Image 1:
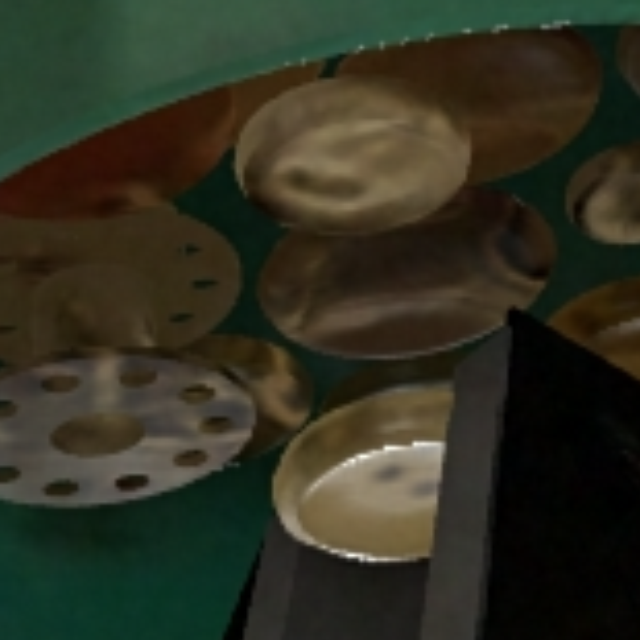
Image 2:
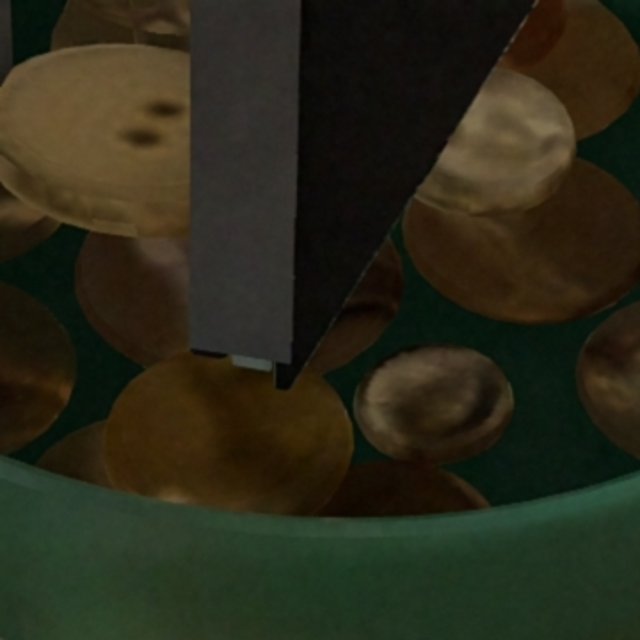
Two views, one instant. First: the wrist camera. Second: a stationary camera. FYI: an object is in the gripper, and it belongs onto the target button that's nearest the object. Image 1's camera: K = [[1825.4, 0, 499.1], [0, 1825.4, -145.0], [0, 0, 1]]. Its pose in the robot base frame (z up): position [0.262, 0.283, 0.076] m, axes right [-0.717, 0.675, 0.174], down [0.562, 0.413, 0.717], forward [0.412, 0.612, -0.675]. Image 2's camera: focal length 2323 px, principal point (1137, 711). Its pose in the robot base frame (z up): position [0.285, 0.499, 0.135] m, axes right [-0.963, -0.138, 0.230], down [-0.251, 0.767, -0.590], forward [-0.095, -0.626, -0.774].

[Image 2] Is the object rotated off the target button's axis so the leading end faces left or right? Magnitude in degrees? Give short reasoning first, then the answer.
Leading end at (142, 165)
10 mm back along its center line: (132, 39)
If it were straight, that would be at (127, 48)
The difference has a component of 5.4 px right
At about 16.29 px/mm, that's 5.4 / 16.29 = 0.3 mm
Its rear end leans asin(0.3 / 10) = 2° that way, so its leading end points left
Answer: left, 2°
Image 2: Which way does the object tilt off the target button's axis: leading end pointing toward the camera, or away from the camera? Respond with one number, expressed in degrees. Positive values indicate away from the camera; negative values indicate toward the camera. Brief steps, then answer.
Leading end at (142, 165)
10 mm back along its center line: (132, 39)
If it were straight, that would be at (127, 48)
The difference has a component of 9.6 px away from the camera
At about 9.82 px/mm, that's 9.6 / 9.82 = 1.0 mm
Its rear end leans asin(1.0 / 10) = 6° that way, so its leading end points toward the camera
Answer: -6
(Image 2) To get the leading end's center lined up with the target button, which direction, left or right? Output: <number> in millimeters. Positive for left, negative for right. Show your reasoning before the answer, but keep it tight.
Leading end at (142, 165), target button at (241, 263)
Gap along the axis ≈ 9.9 mm
Pushed straight on, it lands at (156, 270)
Its miss has a component of 85.2 px left
Scale that way ≈ 14.6 px/mm
Offset = 85.2 / 14.6 = 5.8 mm
Answer: -5.8
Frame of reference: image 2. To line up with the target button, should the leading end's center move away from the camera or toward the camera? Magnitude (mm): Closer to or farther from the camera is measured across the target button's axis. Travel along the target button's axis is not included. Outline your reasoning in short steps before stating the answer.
Image 2: leading end at (142, 165), target button at (241, 263)
Image 1: leading end at (409, 450), target button at (411, 287)
Let g be the gap along the axis, d the offset away from image 2's camera, and s the offset to the right in image 2
s ≈ -5.8 mm
In image 2 it looks 6.9 mm out along the axis: 0.73 g + 0.69 d + 0.01 s = 6.9
In image 1 it looks 11.4 mm out along the axis: 0.87 g - 0.2 d - 0.46 s = 11.4
Solving: g = 9.9 mm, d = -0.4 mm
Answer: away, 0.4 mm
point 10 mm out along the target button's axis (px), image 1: (430, 411)
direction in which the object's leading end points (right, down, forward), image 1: [-0.09, -0.68, 0.73]
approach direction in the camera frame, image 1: [-0.17, -0.72, 0.68]
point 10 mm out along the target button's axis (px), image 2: (231, 159)
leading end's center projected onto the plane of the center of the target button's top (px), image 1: (391, 328)
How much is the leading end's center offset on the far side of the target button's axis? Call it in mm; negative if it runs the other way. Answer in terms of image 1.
5.5
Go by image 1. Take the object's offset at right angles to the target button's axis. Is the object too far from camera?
Yes
